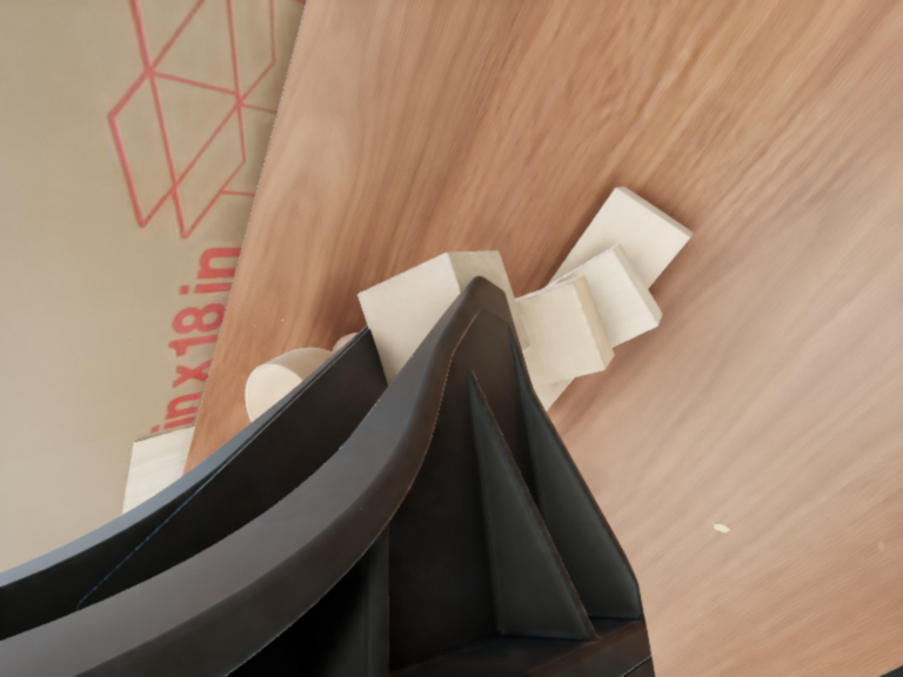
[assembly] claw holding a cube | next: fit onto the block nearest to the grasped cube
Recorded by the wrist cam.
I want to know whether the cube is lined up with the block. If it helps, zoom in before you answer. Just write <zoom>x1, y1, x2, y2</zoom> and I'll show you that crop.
<zoom>310, 110, 700, 500</zoom>
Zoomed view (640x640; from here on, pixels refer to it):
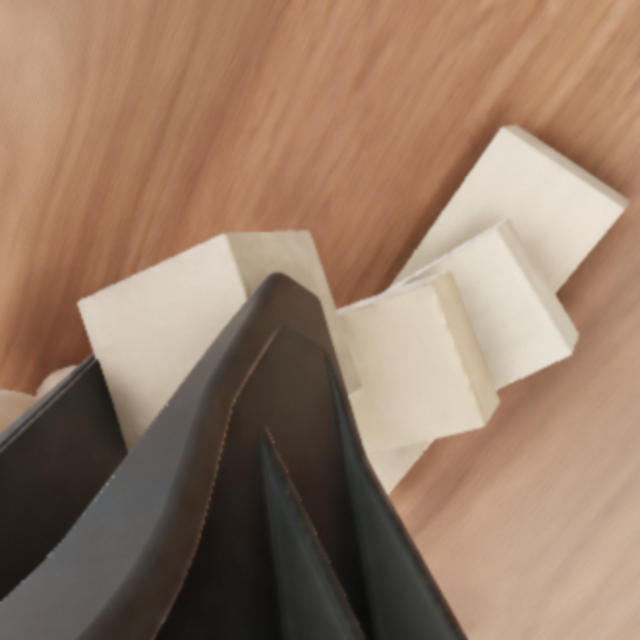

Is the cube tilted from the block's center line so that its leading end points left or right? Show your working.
Leading end at (264, 336)
20 mm back along its center line: (205, 352)
If it were straight, that would be at (209, 366)
The difference has a component of 4.5 px left
At about 5.54 px/mm, that's 4.5 / 5.54 = 0.8 mm
Its back end leans asin(0.8 / 20) = 2° that way, so its leading end points right
Final answer: right

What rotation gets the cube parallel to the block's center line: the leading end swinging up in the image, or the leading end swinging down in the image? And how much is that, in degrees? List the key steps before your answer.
Leading end at (264, 336)
20 mm back along its center line: (205, 352)
If it were straight, that would be at (209, 366)
The difference has a component of 13.0 px up in the image
At about 6.0 px/mm, that's 13.0 / 6.0 = 2.2 mm
Its back end leans asin(2.2 / 20) = 6° that way, so its leading end points down in the image
Final answer: 6 degrees up

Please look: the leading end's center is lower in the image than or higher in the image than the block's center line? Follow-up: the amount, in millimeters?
10.8 mm higher

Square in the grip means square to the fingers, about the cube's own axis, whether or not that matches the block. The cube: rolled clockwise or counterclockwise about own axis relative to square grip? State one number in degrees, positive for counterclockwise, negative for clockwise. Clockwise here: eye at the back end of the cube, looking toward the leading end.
1

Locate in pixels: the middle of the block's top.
(389, 376)

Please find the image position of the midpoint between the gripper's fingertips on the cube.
(204, 318)

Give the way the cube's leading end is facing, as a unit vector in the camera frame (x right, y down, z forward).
[0.50, -0.17, 0.85]

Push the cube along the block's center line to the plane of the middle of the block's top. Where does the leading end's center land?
(308, 311)

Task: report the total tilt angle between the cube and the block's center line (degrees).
7
